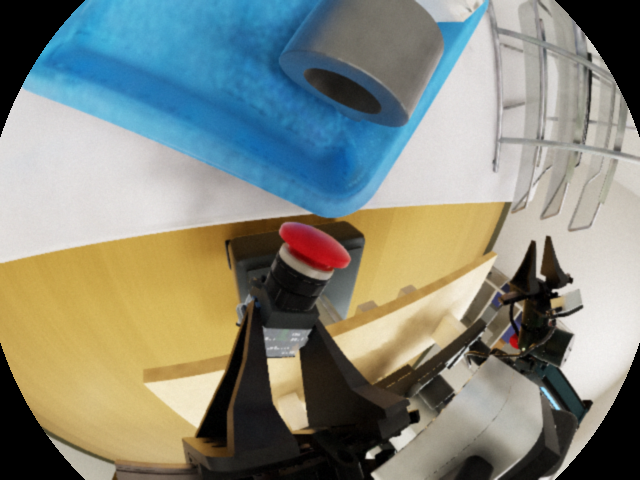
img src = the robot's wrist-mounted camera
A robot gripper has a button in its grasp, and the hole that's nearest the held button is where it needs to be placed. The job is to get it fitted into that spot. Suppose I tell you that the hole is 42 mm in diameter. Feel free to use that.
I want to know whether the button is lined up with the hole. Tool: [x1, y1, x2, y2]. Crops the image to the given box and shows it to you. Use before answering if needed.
[160, 0, 540, 380]
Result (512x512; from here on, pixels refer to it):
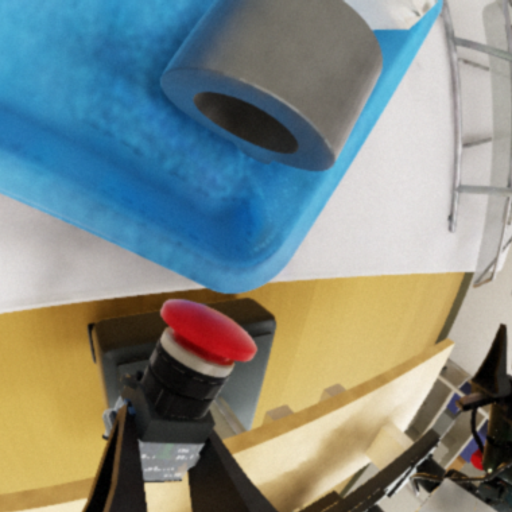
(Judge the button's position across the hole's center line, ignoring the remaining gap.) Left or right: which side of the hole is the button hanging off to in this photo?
right
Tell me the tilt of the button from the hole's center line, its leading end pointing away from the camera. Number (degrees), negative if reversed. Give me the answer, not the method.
4.8
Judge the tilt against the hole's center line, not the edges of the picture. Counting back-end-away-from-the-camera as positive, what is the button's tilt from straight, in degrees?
-4.8 degrees
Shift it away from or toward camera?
Away
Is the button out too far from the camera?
No
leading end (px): [216, 314]
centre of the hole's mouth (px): [245, 124]
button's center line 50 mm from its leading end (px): [162, 418]
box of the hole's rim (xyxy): [193, 92, 298, 153]
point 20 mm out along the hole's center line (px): [219, 169]
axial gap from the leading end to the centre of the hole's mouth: 67.6 mm
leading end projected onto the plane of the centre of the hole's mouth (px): [304, 152]
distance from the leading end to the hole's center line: 23.5 mm
